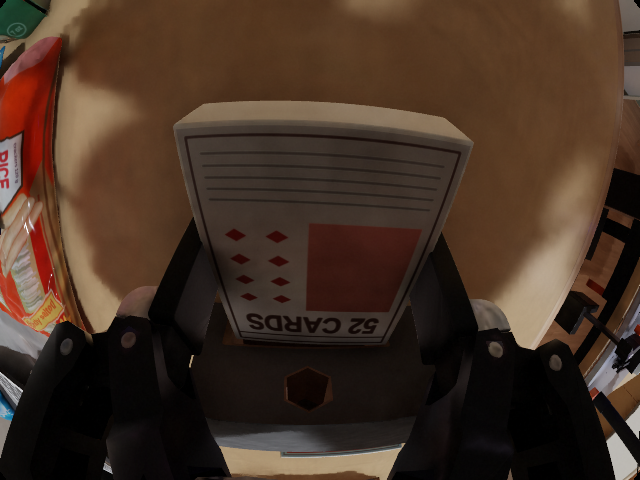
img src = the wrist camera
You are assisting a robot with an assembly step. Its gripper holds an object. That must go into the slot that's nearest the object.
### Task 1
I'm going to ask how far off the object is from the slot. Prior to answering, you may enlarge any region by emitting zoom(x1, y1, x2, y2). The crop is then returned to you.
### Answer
zoom(120, 80, 470, 430)
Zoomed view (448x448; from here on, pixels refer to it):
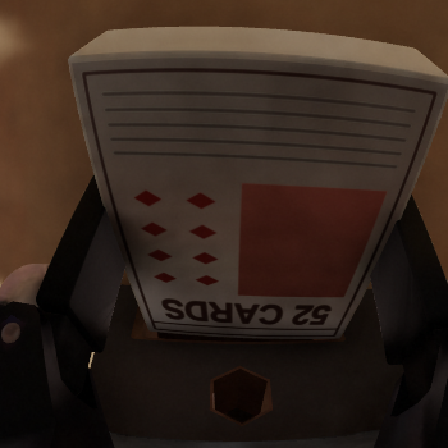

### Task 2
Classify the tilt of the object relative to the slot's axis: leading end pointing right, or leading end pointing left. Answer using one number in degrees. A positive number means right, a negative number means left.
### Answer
1

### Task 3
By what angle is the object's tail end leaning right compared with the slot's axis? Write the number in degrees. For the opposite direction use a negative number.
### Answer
-1

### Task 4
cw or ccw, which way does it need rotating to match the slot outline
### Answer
ccw

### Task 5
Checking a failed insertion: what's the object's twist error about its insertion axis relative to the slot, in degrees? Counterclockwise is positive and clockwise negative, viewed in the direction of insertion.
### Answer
-3°

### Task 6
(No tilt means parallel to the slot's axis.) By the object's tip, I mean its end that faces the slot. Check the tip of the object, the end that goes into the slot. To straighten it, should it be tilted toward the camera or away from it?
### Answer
Toward the camera

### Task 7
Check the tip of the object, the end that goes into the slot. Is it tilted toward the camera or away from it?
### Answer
Away from it
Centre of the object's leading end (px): (245, 315)
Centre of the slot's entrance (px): (238, 319)
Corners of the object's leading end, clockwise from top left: (157, 288), (334, 295), (341, 339), (148, 331)
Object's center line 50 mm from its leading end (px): (252, 209)
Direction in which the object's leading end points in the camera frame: [-0.05, 0.74, 0.67]
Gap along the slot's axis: 2.3 mm
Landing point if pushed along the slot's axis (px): (245, 319)
